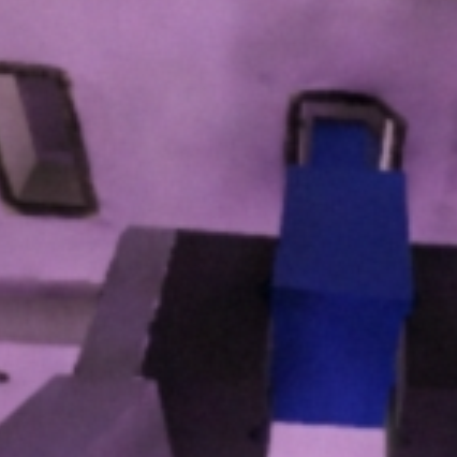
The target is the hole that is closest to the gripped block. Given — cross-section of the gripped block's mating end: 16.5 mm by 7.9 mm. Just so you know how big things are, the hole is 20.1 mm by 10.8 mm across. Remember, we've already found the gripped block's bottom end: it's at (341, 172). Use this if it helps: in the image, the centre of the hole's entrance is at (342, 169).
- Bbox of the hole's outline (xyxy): [296, 101, 392, 227]
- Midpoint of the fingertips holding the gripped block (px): (338, 267)
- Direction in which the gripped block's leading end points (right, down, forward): [0.00, -0.67, 0.74]
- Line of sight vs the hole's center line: 42 deg
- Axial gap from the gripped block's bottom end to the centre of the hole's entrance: 2.4 mm

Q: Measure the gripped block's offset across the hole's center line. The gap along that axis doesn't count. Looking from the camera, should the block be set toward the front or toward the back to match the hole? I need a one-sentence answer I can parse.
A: It should be set toward the back.

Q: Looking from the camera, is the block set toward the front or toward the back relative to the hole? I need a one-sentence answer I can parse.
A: It is set toward the front.

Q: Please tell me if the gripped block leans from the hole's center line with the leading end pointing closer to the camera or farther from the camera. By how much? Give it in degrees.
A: 0 deg
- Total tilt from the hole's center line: 0 deg
